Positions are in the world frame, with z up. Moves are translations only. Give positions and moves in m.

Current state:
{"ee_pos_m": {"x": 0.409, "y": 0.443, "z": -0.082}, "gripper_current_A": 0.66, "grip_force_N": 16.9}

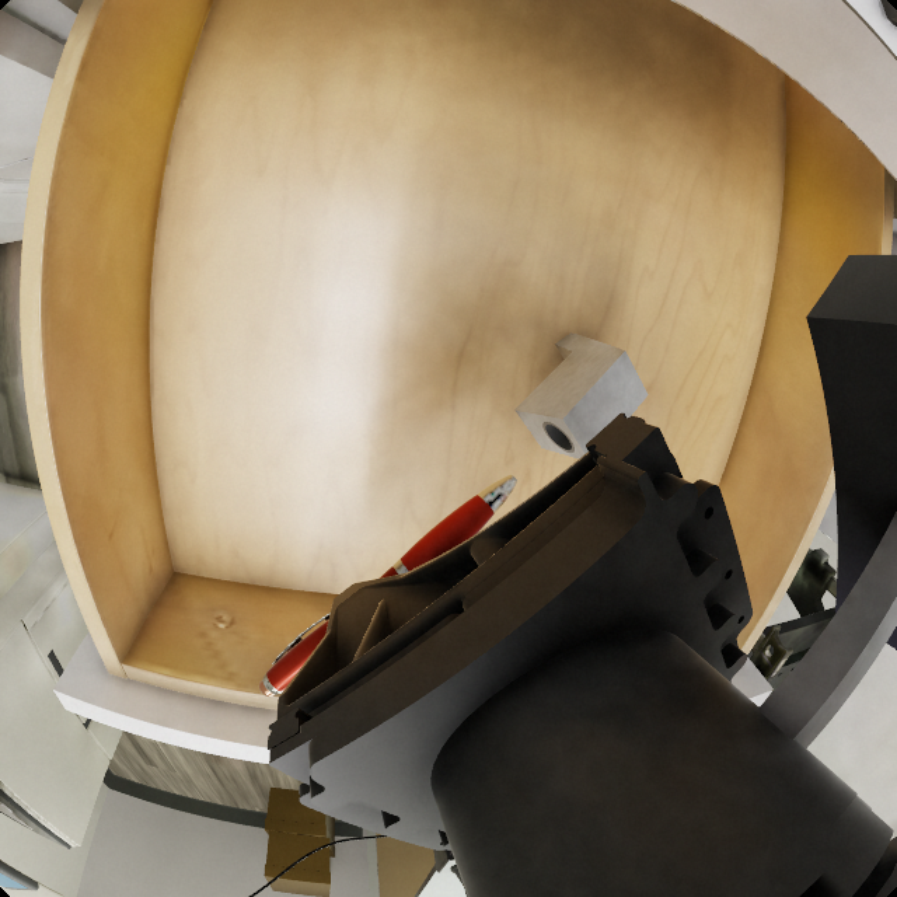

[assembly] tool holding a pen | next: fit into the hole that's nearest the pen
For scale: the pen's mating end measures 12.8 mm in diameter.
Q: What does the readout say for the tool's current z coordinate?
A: -0.082
